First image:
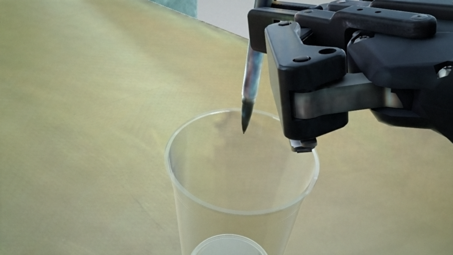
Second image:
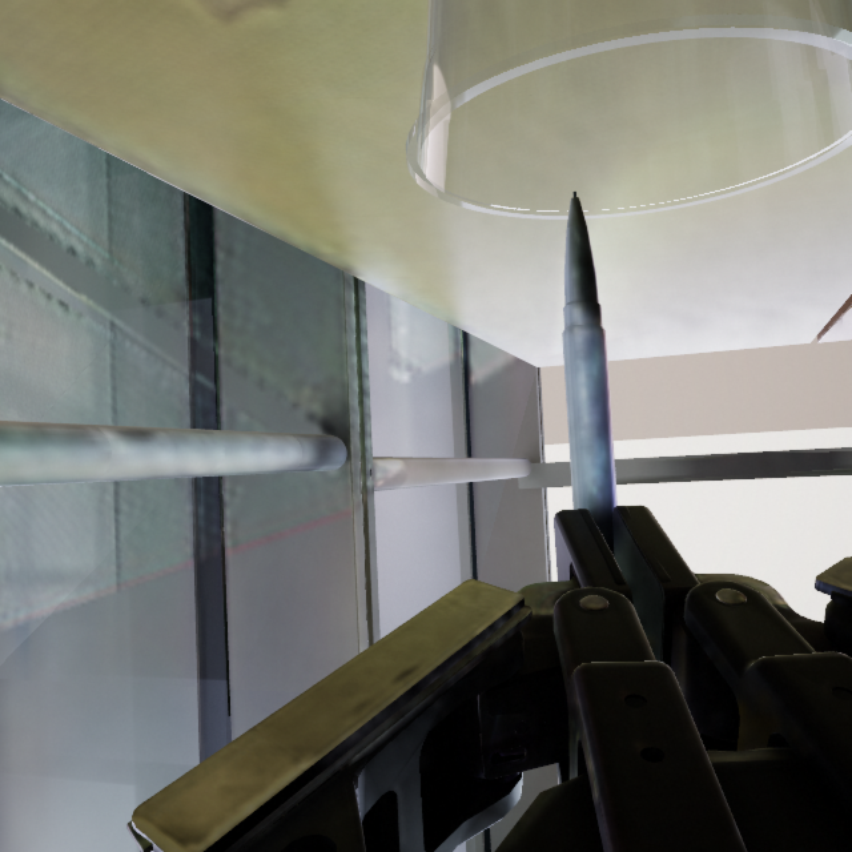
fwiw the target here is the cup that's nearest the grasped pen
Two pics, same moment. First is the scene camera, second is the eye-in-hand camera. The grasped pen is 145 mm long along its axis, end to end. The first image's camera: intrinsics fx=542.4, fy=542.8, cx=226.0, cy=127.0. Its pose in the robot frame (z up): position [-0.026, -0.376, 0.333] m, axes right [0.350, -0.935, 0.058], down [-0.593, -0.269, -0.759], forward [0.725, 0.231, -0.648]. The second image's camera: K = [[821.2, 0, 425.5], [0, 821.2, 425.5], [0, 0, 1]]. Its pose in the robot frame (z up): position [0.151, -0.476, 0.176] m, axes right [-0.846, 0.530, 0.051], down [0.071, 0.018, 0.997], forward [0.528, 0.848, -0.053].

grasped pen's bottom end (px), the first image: (243, 133)
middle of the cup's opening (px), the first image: (242, 155)
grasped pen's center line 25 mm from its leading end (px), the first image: (248, 101)
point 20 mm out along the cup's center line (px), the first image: (244, 129)
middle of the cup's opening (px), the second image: (633, 149)
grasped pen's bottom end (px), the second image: (574, 191)
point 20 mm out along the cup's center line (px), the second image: (640, 248)
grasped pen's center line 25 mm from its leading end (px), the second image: (581, 306)
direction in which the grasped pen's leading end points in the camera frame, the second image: [-0.04, -0.99, 0.10]
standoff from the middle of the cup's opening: 4 mm
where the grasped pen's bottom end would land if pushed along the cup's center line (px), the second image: (573, 172)
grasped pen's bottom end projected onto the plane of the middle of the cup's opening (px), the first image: (243, 138)
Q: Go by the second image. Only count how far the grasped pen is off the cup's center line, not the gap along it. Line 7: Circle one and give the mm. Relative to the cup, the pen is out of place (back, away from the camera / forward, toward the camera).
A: Back, away from the camera, 9 mm
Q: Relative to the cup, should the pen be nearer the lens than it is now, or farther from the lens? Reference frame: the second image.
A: Nearer
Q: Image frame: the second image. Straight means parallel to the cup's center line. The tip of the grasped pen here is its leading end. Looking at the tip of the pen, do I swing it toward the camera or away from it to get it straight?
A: Toward
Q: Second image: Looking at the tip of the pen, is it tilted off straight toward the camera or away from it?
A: Away
